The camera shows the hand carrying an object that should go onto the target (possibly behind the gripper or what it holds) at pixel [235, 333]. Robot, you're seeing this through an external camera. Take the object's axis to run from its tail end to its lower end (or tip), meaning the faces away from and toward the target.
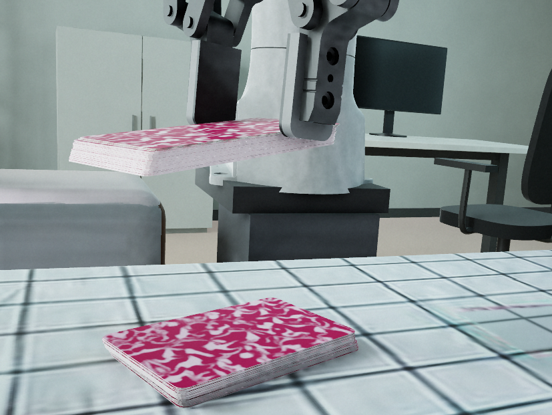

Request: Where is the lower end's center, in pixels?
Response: (208, 151)
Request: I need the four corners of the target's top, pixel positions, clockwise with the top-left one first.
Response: (97, 335), (272, 295), (360, 330), (180, 390)
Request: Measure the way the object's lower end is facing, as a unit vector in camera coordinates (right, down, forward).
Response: [0.03, 0.97, 0.26]
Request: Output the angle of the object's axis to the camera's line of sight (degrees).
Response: 82°
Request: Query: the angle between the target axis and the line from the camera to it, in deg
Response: 68°
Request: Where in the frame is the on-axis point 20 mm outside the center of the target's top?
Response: (238, 286)
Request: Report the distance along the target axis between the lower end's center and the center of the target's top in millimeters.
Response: 73.2 mm
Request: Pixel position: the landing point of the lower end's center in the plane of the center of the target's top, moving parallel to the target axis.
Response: (203, 327)
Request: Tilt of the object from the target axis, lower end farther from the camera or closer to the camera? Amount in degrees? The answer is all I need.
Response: Farther, 4°
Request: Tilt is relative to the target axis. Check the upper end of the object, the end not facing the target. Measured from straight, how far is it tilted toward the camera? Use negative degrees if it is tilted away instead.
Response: 4°
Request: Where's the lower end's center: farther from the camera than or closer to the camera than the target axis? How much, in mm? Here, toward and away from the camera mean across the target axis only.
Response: Farther, 6.0 mm
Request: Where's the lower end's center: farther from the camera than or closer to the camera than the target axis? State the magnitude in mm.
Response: Farther, 6.0 mm
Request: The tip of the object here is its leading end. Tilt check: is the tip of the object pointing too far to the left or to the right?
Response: right
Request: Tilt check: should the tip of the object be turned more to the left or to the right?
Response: left
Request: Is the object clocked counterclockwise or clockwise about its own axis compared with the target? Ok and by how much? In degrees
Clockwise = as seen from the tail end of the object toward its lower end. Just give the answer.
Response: Counterclockwise, 1°
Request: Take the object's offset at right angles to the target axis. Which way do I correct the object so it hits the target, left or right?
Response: right
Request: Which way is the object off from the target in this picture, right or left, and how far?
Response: Left, 13.4 mm
